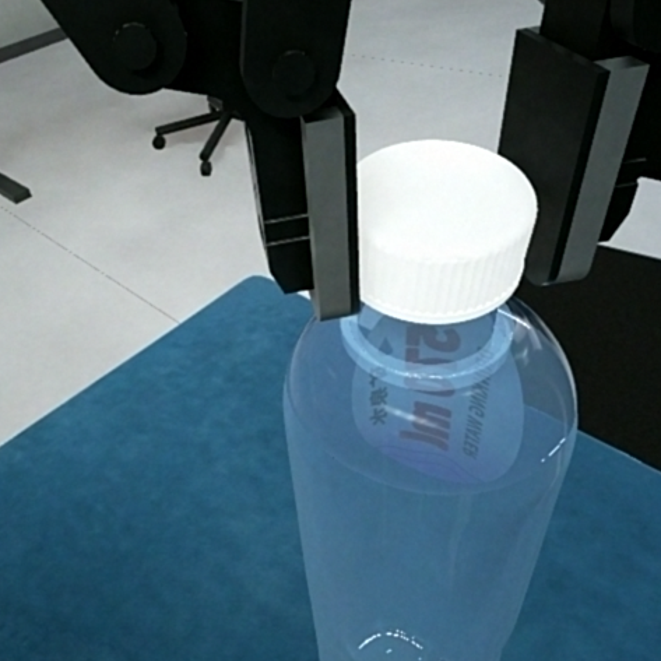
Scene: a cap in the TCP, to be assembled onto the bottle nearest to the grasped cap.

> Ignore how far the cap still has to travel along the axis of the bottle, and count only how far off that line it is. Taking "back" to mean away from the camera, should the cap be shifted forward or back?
forward

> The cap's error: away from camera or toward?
Away from the camera.

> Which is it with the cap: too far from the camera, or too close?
Too far from the camera, 2.0 mm.

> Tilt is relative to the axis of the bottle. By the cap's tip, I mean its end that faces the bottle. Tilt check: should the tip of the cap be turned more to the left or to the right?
right

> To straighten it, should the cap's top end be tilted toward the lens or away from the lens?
Away from the lens, 8.6 degrees.
